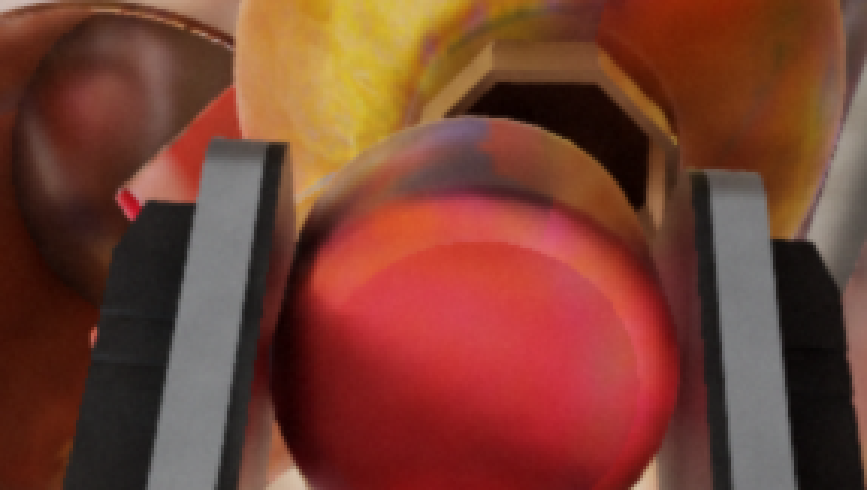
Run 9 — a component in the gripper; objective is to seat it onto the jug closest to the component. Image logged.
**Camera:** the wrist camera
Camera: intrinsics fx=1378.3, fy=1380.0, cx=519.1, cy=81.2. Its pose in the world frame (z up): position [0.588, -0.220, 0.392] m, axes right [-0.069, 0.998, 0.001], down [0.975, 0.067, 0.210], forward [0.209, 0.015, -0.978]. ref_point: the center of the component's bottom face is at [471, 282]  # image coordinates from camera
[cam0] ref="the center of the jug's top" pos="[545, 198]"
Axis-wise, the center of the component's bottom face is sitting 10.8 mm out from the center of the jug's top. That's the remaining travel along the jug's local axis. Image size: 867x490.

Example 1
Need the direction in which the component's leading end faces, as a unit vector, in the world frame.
[-0.08, -0.07, -0.99]

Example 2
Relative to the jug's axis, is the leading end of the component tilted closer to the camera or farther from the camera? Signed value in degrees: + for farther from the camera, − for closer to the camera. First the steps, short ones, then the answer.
Leading end at [471, 282]
20 mm back along its center line: [478, 381]
If it were straight, that would be at [463, 364]
The difference has a component of 17.0 px farther from the camera
At about 10.86 px/mm, that's 17.0 / 10.86 = 1.6 mm
Its rear end leans asin(1.6 / 20) = 5° that way, so its leading end points closer to the camera
So: -5

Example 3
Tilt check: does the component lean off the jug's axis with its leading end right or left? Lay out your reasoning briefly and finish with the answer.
Leading end at [471, 282]
20 mm back along its center line: [478, 381]
If it were straight, that would be at [463, 364]
The difference has a component of 14.5 px right
At about 11.62 px/mm, that's 14.5 / 11.62 = 1.2 mm
Its rear end leans asin(1.2 / 20) = 3° that way, so its leading end points left
So: Left

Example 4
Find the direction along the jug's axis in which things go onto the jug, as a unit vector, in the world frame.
[0.00, 0.00, -1.00]

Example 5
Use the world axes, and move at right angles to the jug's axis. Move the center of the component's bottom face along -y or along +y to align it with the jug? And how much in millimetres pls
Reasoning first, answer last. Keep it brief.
Move right ≈ 7.5 mm, along [-0.05, 1.00, 0.00]
Move farther from the camera ≈ -5.6 mm, along [1.00, 0.05, 0.00]
y: 7.5 × 1.0 + -5.6 × 0.05 = 7.2 mm
So: 7.2 mm +y

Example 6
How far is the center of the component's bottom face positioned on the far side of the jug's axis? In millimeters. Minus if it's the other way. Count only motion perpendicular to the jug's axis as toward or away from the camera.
5.6

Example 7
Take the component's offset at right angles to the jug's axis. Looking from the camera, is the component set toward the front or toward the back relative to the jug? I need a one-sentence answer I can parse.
It is set toward the back.

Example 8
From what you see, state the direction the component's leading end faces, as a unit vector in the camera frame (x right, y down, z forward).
[-0.06, -0.29, 0.96]

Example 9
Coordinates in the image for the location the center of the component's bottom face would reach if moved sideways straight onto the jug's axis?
[547, 230]

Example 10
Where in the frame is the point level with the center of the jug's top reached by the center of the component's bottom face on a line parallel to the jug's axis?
[475, 247]
